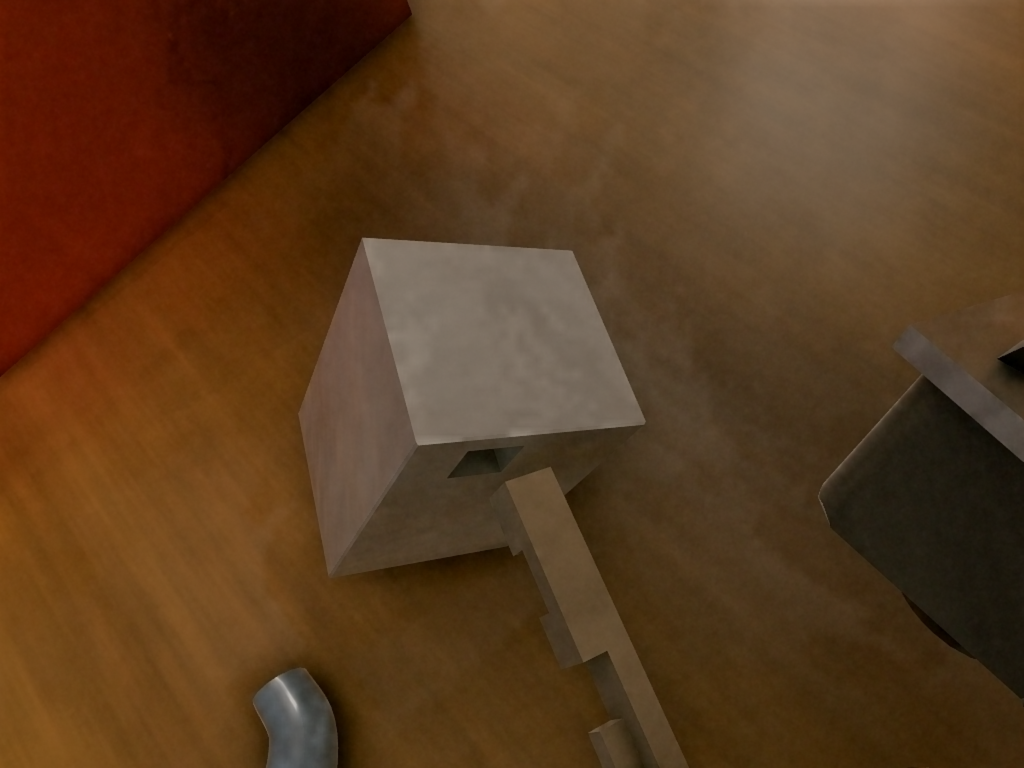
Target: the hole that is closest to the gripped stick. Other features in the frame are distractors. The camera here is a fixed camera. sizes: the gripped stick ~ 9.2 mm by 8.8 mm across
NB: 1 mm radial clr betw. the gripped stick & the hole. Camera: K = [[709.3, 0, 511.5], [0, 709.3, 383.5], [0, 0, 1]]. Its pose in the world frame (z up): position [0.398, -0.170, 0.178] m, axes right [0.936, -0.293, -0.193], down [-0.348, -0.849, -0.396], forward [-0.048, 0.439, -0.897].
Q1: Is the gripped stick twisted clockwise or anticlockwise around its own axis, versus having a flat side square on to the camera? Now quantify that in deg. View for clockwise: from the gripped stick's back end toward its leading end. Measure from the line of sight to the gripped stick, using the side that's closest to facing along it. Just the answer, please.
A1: Clockwise, 27 degrees
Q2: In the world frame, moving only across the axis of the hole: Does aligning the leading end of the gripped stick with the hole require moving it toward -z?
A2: No
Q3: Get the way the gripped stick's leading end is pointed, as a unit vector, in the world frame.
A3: [-0.09, 0.99, 0.14]
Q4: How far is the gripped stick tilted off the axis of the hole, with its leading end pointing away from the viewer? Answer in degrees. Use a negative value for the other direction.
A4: -7
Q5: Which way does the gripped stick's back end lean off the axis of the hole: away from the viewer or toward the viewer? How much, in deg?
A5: Away, 7 degrees
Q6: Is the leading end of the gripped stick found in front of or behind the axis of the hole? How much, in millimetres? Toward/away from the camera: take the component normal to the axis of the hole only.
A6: Behind, 1.1 mm
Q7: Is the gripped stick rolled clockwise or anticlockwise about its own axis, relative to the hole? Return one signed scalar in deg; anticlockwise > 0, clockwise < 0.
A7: 6
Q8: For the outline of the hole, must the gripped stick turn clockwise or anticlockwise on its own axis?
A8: Clockwise
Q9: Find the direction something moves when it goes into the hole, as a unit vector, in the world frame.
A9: [0.00, 1.00, 0.00]
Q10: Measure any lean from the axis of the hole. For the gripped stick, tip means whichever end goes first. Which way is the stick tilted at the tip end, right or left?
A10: Left
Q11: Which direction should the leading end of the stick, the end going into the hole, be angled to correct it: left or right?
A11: right
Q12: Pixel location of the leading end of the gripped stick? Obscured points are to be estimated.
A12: [519, 482]
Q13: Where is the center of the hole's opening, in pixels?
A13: [485, 462]
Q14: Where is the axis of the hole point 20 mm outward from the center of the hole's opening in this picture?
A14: [519, 571]
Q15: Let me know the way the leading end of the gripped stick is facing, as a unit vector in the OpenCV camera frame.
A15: [-0.40, -0.86, 0.31]
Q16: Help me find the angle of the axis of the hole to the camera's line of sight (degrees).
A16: 69 degrees
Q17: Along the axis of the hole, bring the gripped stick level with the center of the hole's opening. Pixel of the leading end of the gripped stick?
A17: [510, 456]
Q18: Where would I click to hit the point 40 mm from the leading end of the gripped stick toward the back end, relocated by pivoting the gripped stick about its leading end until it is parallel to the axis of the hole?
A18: [598, 724]
